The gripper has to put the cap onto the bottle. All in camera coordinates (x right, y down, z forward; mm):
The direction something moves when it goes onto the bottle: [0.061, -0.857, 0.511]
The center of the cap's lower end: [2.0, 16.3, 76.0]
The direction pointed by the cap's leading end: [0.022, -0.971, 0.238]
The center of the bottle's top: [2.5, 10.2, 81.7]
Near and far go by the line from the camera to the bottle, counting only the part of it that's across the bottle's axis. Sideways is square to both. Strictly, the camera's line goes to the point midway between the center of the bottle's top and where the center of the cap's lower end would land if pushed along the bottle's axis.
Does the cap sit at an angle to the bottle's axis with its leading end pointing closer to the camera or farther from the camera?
closer
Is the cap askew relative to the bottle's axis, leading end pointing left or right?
left
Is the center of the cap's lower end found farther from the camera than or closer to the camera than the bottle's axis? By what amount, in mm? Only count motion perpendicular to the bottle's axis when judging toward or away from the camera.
1.8 mm closer
